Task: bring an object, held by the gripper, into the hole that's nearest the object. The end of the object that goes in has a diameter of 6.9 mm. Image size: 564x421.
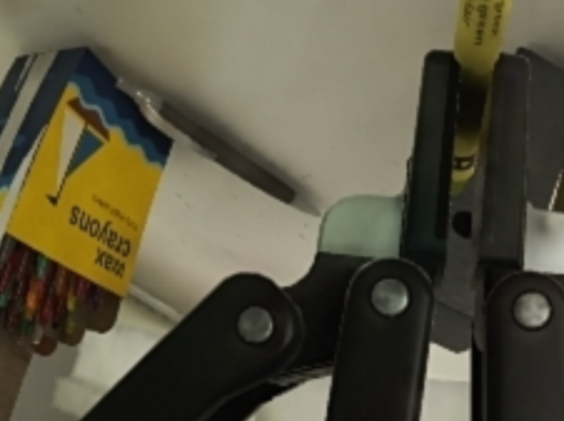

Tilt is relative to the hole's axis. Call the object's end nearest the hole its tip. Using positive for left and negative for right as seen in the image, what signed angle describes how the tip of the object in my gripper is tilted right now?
-16°
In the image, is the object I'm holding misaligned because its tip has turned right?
Yes
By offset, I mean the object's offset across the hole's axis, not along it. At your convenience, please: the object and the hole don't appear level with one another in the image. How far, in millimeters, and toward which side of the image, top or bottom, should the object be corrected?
Toward the bottom, 4.9 mm
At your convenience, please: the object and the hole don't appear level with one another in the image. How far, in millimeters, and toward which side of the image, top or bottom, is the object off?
Toward the top, 4.9 mm
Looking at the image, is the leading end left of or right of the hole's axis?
Left
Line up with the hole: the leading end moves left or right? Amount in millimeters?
6.6 mm right
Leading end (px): (453, 191)
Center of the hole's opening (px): (465, 224)
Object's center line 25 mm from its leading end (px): (461, 141)
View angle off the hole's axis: 30 degrees
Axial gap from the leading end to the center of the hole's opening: 8.3 mm
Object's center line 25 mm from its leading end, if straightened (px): (494, 145)
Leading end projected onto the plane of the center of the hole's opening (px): (443, 203)
